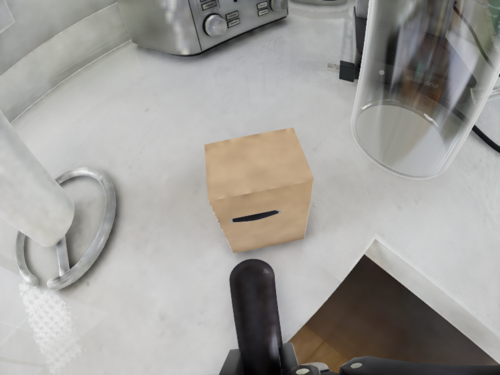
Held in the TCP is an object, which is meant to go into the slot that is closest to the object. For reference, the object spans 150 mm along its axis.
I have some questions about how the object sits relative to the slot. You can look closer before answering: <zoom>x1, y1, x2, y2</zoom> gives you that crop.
<zoom>150, 145, 380, 375</zoom>
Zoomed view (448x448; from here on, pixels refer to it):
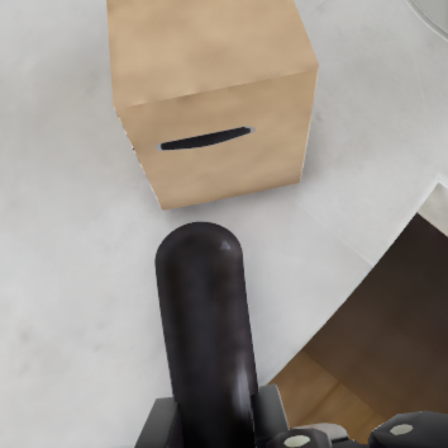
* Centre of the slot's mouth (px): x=206, y=140
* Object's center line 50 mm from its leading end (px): x=219, y=392
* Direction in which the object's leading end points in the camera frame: [-0.13, -0.75, 0.65]
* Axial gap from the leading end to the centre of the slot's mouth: 18.7 mm
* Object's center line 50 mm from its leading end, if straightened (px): x=223, y=392
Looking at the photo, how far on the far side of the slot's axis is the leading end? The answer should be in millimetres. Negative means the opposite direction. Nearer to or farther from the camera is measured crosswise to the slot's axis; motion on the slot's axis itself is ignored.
15.1
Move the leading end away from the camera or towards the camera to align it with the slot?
Towards
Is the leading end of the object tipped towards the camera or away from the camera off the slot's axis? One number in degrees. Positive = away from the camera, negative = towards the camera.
4
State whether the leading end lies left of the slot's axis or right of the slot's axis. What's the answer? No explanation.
Left
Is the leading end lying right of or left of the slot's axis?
Left
